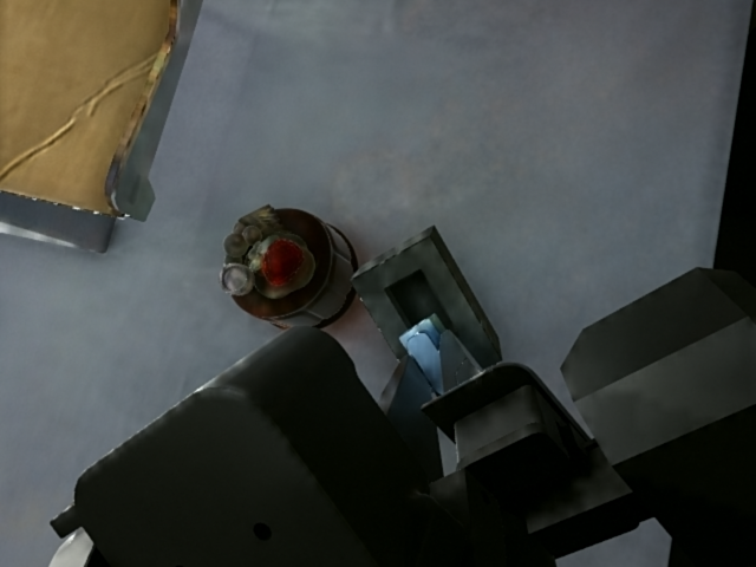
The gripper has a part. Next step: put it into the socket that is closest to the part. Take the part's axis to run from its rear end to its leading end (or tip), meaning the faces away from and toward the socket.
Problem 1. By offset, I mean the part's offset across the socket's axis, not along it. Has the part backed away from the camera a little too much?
Yes

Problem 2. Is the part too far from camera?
Yes

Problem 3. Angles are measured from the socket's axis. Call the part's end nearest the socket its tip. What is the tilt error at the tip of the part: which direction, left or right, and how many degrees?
Right, 12°

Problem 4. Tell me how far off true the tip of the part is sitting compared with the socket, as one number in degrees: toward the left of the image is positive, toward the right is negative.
-12°

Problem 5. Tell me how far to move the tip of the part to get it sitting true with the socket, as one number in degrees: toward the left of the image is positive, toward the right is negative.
12°

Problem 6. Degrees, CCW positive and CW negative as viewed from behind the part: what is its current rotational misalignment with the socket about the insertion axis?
6°

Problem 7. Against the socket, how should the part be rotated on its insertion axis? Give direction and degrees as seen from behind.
Clockwise 6°

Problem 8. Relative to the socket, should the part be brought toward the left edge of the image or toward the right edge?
It should be brought toward the left edge.

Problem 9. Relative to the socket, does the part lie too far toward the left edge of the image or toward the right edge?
It lies too far toward the right edge.

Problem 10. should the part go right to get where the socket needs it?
no

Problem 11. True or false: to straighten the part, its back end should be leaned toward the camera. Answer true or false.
false

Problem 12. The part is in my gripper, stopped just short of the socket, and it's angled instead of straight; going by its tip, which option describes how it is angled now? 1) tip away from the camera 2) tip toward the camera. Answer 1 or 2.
1
